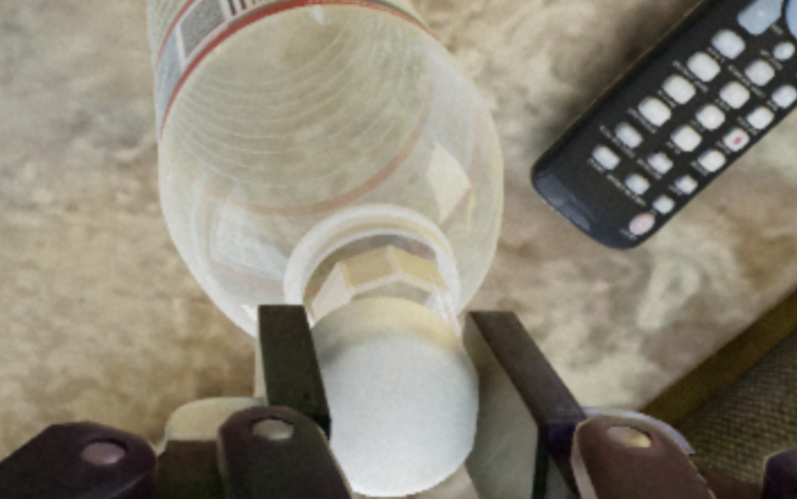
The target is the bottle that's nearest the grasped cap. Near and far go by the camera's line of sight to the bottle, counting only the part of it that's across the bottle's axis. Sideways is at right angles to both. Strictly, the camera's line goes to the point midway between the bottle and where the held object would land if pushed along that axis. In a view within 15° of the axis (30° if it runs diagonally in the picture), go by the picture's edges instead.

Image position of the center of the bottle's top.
(391, 333)
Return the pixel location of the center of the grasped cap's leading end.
(379, 382)
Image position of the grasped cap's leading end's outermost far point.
(408, 460)
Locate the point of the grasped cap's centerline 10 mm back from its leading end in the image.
(390, 412)
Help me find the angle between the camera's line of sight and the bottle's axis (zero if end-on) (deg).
37 degrees
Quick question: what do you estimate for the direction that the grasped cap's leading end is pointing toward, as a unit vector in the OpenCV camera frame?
[-0.01, -0.20, 0.98]
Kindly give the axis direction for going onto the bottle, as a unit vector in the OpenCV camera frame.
[-0.08, -0.42, 0.90]
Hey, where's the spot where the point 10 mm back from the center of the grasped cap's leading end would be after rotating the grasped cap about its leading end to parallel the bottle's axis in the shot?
(394, 426)
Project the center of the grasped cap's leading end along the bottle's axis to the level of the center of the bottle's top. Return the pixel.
(370, 359)
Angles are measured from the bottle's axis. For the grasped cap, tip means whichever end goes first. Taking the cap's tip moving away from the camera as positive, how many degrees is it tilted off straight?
14°
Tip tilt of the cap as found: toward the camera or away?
As found, the tip is tilted 14° away from the camera.
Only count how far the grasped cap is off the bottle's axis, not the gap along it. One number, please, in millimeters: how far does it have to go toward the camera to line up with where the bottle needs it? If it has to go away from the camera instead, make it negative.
+3 mm
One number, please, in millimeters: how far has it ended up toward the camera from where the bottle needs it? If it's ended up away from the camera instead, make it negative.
-3 mm
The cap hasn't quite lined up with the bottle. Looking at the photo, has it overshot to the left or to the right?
It has overshot to the left.
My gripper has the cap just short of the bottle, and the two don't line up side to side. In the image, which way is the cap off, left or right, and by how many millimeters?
Left, 4 mm
